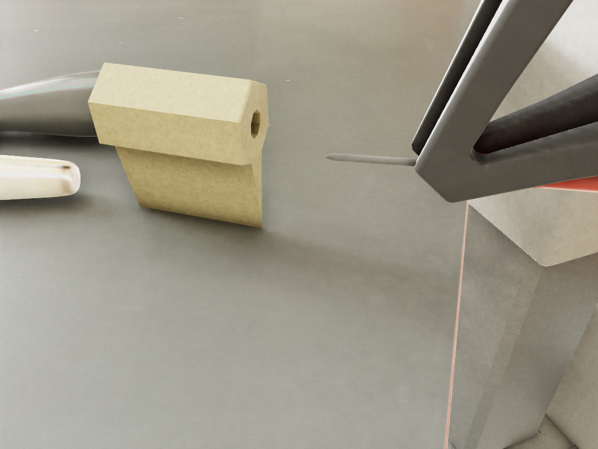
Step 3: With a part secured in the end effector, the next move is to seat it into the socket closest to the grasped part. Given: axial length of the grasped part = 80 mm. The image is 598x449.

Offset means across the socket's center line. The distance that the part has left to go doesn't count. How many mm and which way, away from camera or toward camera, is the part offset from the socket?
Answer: 5.9 mm away from the camera.
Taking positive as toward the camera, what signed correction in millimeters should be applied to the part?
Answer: +5.9 mm
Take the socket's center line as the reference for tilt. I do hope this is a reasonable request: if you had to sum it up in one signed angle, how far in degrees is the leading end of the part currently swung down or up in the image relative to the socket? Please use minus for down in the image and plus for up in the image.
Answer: -4°
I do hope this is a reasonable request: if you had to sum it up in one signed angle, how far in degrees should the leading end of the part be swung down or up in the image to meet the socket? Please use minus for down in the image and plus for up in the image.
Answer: +4°
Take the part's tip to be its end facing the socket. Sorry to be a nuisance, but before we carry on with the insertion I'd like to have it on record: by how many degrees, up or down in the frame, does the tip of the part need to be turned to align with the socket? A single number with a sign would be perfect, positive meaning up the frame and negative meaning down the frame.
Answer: +4°
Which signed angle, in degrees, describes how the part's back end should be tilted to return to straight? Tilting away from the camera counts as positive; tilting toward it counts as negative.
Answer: +4°
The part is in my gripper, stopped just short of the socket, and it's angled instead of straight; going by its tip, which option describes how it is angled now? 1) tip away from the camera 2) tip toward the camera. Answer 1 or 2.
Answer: 1
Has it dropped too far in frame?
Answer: Yes
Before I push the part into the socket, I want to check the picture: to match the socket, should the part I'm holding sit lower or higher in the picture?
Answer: higher
